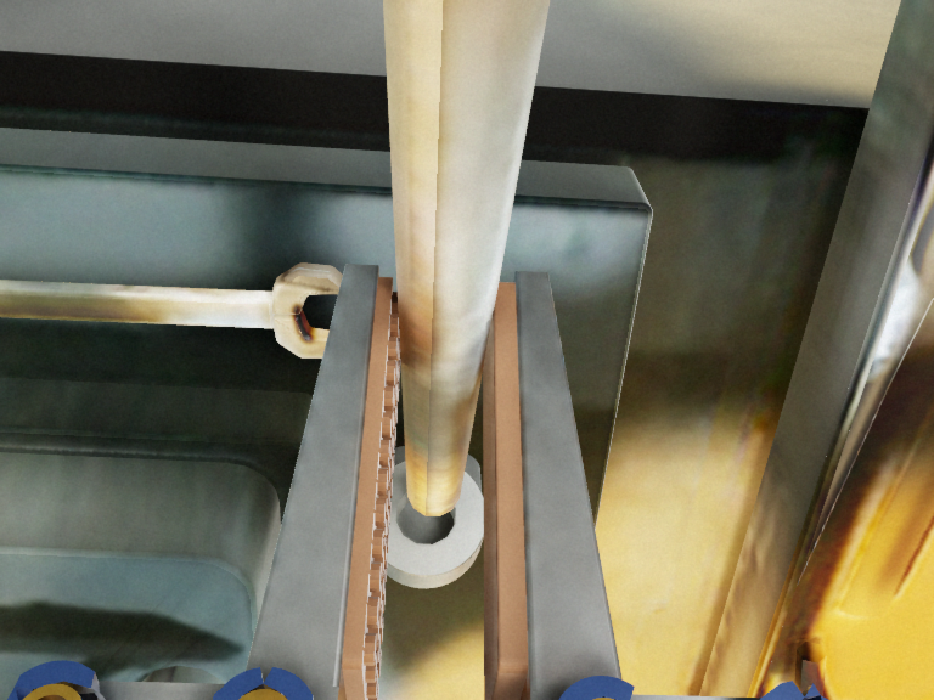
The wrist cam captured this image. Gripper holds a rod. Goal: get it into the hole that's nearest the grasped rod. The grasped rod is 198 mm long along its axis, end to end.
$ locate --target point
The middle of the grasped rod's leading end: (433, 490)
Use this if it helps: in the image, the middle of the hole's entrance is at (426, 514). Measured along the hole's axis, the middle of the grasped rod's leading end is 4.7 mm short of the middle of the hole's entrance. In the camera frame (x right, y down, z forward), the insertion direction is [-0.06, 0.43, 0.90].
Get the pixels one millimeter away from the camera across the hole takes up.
4.0
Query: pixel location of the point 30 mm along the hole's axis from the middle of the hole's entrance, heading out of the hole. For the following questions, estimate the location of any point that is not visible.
(428, 476)
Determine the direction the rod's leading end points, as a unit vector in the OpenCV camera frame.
[-0.05, 0.38, 0.93]
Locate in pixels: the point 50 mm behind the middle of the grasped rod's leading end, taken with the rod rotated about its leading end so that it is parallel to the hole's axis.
(440, 413)
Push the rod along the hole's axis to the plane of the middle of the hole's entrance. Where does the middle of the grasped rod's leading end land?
(433, 496)
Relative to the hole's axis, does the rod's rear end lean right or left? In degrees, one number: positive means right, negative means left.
0
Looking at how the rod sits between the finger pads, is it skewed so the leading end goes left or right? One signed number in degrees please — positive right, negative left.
0
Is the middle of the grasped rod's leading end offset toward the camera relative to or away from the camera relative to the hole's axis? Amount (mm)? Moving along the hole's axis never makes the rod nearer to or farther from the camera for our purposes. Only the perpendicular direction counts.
away, 4.8 mm
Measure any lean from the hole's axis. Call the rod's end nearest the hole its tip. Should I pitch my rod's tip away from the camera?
No.
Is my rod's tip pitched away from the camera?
Yes.
